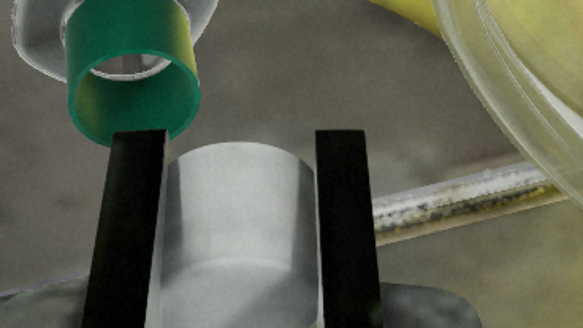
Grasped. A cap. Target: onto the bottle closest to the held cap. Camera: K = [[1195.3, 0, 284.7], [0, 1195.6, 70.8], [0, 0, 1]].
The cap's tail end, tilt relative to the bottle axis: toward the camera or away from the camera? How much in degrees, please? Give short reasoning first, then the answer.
If it were straight, the cap would be seen about 45° from end-on
It's seen about 54° from end-on
Its tail end leans 54 - 45 = 9° away from the camera, so its leading end points toward the camera
So: away, 9°
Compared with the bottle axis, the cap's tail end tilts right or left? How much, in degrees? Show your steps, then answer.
Leading end at (237, 191)
10 mm back along its center line: (238, 252)
If it were straight, that would be at (247, 243)
The difference has a component of 10.7 px left
At about 7.47 px/mm, that's 10.7 / 7.47 = 1.4 mm
Its tail end leans asin(1.4 / 10) = 8° that way, so its leading end points right
So: left, 8°
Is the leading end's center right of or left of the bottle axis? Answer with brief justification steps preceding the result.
Leading end at (237, 191), bottle at (134, 101)
Gap along the axis ≈ 21.7 mm
Pushed straight on, it lands at (217, 92)
Its miss has a component of 83.4 px right
Scale that way ≈ 6.56 px/mm
Offset = 83.4 / 6.56 = 12.7 mm
So: right
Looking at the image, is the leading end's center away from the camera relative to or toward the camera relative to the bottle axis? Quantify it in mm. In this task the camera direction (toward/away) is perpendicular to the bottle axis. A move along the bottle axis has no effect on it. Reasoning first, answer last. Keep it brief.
Leading end at (237, 191), bottle at (134, 101)
Gap along the axis ≈ 21.7 mm
Pushed straight on, it lands at (217, 92)
Its miss has a component of 4.1 px away from the camera
Scale that way ≈ 4.97 px/mm
Offset = 4.1 / 4.97 = 0.8 mm
So: away, 0.8 mm
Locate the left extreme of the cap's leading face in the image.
(155, 195)
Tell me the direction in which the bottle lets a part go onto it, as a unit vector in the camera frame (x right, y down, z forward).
[-0.17, -0.62, 0.76]
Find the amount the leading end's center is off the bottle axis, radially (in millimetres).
12.7 mm
